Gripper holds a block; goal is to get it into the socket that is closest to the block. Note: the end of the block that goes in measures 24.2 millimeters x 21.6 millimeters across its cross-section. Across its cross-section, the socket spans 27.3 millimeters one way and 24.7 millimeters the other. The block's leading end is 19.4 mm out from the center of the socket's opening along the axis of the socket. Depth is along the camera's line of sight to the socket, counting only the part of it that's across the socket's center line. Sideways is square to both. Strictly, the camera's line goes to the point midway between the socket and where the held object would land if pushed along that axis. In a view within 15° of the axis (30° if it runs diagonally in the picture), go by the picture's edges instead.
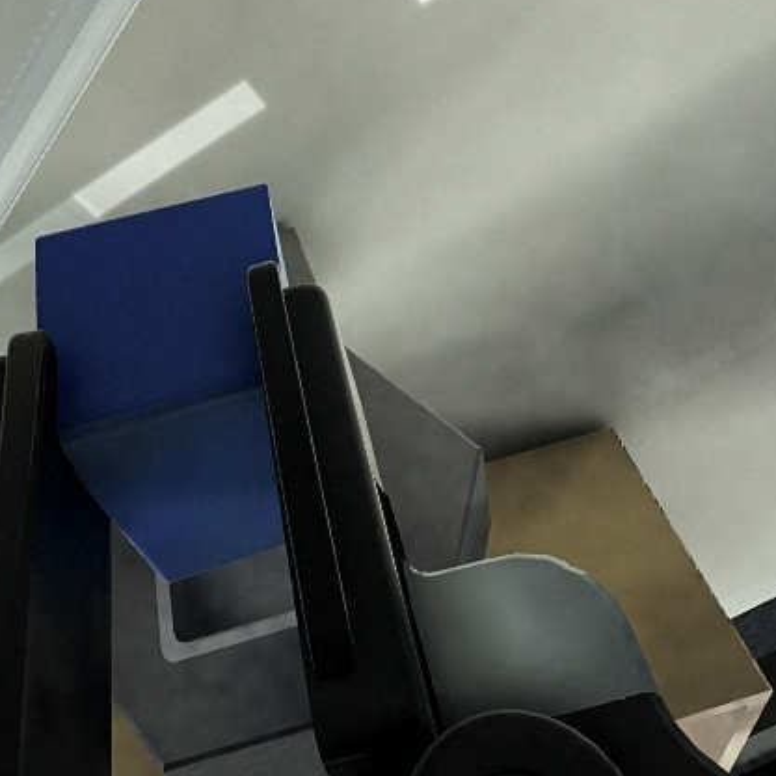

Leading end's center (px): (239, 460)
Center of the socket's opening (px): (256, 512)
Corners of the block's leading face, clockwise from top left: (142, 400), (301, 350), (353, 531), (162, 591)
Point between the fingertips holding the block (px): (181, 370)
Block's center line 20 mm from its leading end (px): (187, 350)
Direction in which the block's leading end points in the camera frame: [0.22, 0.73, 0.65]
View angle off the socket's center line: 31°
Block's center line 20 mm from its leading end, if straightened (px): (191, 349)
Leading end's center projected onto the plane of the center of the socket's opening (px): (275, 543)
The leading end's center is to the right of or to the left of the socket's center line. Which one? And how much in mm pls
0.6 mm right
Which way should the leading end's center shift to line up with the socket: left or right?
Left
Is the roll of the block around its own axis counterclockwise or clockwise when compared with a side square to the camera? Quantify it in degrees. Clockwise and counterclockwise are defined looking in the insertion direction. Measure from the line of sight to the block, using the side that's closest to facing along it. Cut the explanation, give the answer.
12° clockwise
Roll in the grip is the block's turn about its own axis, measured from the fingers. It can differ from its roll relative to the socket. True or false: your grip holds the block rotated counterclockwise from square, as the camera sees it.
True
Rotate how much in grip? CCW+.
-4°
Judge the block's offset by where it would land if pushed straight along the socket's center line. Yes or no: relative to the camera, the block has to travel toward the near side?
No
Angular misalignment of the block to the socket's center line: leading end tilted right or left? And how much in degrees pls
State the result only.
1° right
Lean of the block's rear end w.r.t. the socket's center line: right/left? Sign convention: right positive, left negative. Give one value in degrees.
-1
